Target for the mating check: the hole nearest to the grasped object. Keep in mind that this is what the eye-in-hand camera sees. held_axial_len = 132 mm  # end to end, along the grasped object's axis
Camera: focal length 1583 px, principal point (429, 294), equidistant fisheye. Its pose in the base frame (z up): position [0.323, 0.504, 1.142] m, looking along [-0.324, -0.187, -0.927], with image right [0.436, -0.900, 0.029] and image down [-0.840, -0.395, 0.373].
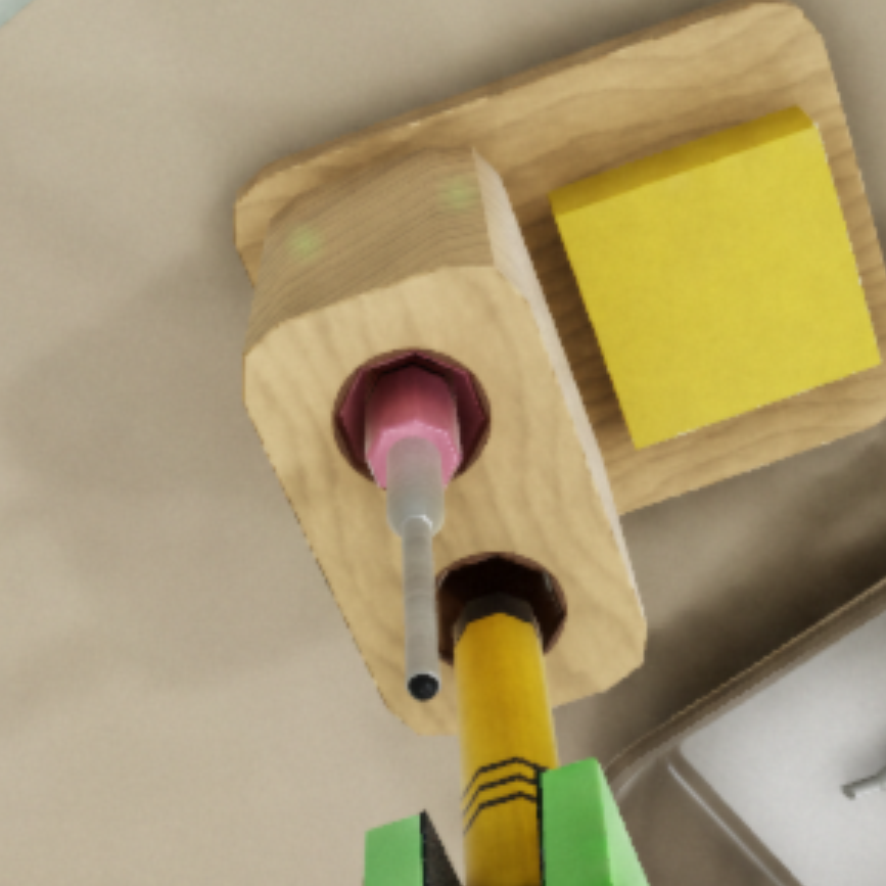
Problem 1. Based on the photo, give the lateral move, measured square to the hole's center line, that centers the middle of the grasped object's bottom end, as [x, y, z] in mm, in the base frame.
[0.2, 0.5, 0.0]
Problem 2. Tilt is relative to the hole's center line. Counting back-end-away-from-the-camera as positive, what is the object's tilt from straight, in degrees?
-4 degrees
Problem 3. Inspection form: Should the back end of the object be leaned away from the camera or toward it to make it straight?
The back end should be leaned 4° away from the camera.
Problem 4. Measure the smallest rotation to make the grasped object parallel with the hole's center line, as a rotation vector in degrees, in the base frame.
[3, -3, 0]
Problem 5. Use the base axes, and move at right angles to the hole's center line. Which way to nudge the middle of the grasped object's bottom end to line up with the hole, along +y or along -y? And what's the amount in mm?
0.5 mm +y
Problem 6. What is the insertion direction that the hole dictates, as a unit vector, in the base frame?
[0.00, 0.00, -1.00]
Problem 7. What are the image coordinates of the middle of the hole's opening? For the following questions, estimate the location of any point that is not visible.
(492, 615)
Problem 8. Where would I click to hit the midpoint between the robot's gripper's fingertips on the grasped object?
(507, 851)
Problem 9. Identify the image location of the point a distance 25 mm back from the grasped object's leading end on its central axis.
(504, 709)
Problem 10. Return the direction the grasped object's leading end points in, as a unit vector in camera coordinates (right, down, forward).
[-0.01, -0.31, 0.95]
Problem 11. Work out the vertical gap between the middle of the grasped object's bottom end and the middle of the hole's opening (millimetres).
2.7
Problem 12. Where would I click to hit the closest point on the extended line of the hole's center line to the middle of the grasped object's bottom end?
(493, 624)
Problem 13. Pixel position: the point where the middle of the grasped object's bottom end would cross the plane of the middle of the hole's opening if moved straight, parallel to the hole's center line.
(495, 616)
